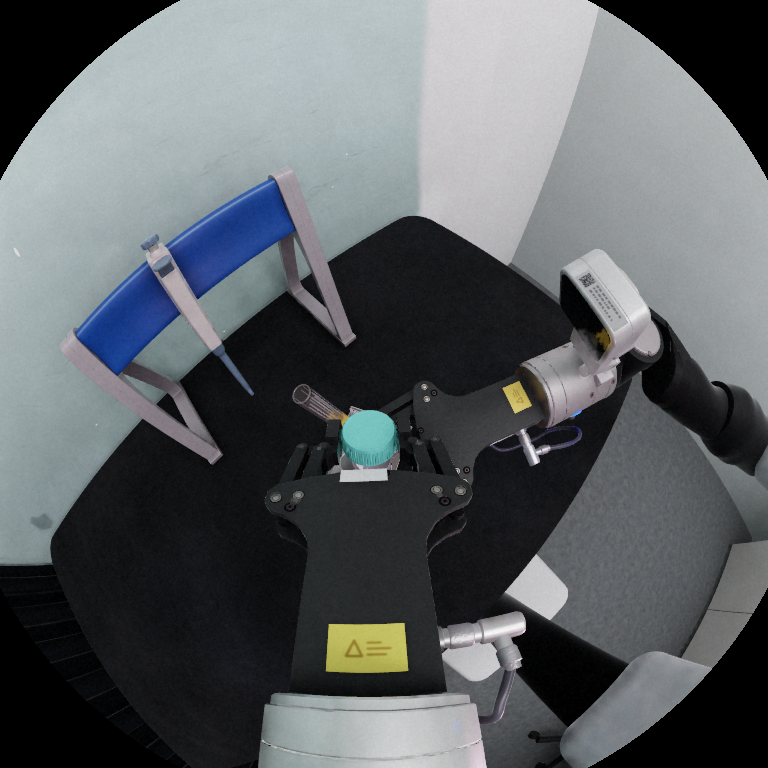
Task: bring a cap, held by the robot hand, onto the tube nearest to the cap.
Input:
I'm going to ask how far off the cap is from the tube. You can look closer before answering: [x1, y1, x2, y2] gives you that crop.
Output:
[320, 410, 420, 510]
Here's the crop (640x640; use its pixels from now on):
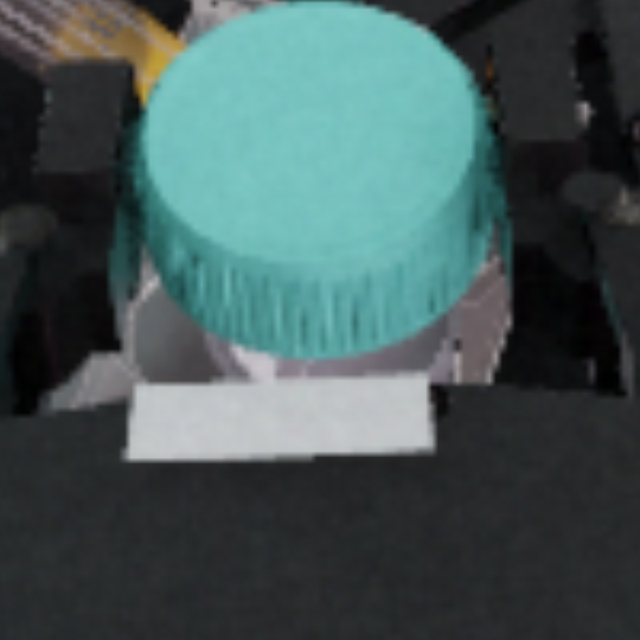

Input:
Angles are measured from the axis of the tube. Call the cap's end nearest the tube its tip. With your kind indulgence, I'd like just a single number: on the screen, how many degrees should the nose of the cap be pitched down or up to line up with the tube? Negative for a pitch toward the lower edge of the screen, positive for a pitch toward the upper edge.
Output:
+24°

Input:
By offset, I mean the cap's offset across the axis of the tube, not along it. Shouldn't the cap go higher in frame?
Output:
No

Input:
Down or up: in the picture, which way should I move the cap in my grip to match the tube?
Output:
down

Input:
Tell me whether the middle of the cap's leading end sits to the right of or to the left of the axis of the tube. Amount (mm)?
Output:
left, 0.3 mm
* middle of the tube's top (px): (330, 299)
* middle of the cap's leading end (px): (319, 212)
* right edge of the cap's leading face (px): (495, 209)
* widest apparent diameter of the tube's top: 263 px
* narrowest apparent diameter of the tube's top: 255 px
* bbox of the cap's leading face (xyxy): [145, 78, 494, 360]
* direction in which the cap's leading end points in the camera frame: [0.03, 0.73, 0.68]
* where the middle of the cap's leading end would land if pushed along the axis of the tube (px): (327, 250)
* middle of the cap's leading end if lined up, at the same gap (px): (321, 266)
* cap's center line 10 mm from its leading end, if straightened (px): (314, 190)
